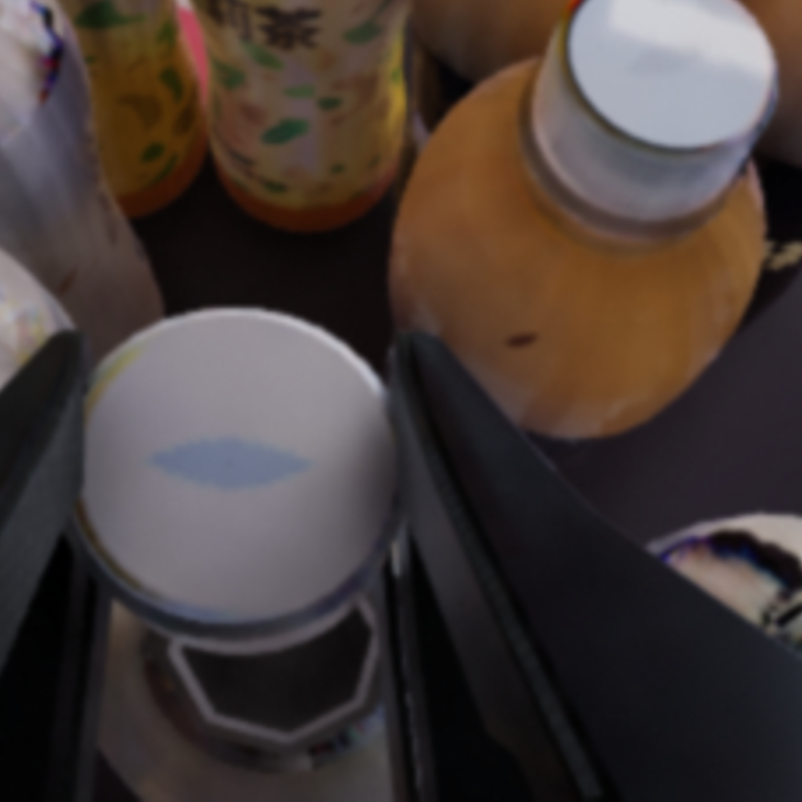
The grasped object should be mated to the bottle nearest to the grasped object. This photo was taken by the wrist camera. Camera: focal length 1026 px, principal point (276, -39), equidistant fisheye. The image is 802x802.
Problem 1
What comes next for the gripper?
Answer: Tilt the grasped object's upper end 3.3° down in the image, pivoting on its leading end. Move the grasped object 4 mm right and 14 mm down in the image. Then guide it straight on.
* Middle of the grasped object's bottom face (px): (240, 506)
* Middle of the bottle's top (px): (278, 642)
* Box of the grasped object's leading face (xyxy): [88, 367, 395, 654]
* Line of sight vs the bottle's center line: 1.0°
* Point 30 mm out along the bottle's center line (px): (277, 635)
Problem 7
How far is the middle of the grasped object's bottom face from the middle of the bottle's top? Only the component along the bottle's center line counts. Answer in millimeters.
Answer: Unclear when looking along the axis: about 6 to 19 mm. A look from the side would help.
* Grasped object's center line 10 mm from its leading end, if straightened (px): (236, 491)
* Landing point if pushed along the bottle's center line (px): (243, 518)
